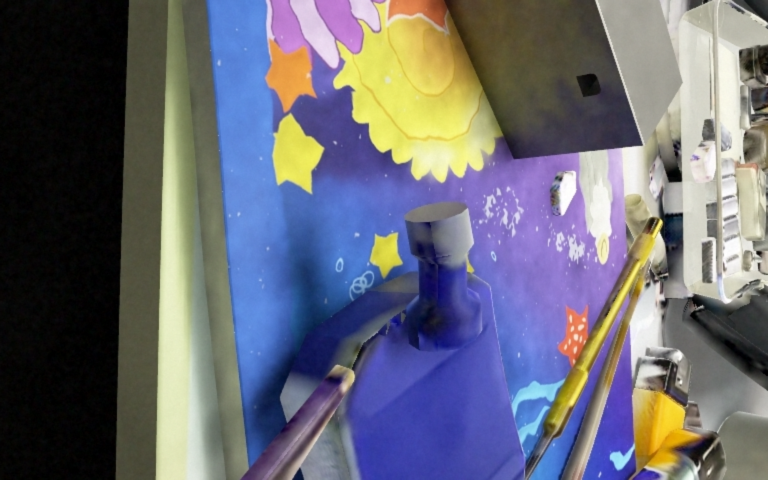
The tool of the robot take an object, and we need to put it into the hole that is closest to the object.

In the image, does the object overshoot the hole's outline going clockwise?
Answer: Yes.
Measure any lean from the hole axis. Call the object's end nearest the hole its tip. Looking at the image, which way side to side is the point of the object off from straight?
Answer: Left
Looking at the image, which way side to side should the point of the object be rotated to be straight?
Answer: Right
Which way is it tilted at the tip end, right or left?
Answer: left
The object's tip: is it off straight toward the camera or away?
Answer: Away, by 2°.
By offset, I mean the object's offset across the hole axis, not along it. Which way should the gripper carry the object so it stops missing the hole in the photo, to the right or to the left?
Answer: It should carry it to the right.
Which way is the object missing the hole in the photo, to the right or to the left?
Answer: It's missing it to the left.
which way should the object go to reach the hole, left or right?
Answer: right
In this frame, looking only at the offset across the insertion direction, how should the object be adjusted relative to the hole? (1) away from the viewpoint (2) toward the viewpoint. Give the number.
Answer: 2
